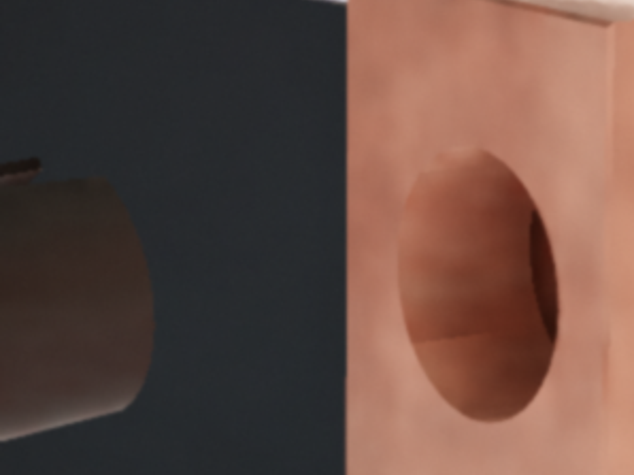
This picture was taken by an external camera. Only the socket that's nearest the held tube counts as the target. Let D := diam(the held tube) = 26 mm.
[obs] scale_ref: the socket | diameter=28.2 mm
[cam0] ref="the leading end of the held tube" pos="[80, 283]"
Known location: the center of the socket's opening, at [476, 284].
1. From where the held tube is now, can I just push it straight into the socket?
No. Tilt the held tube's tail end 5° up in the image, pivoting on its leading end. Move the held tube 5.4 mm down in the image and 6.3 mm closer to the camera. Then slide it straight in.
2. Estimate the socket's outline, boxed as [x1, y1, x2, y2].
[397, 147, 558, 422]
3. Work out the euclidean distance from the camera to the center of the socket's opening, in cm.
47.3 cm
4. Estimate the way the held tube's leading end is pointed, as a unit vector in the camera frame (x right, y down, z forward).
[0.77, -0.20, 0.60]
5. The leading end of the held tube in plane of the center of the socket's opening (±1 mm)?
No
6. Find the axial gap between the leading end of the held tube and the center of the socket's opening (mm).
41.7 mm
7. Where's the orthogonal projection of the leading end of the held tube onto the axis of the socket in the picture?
[120, 334]
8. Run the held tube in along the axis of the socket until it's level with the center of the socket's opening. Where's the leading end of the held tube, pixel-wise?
[434, 236]
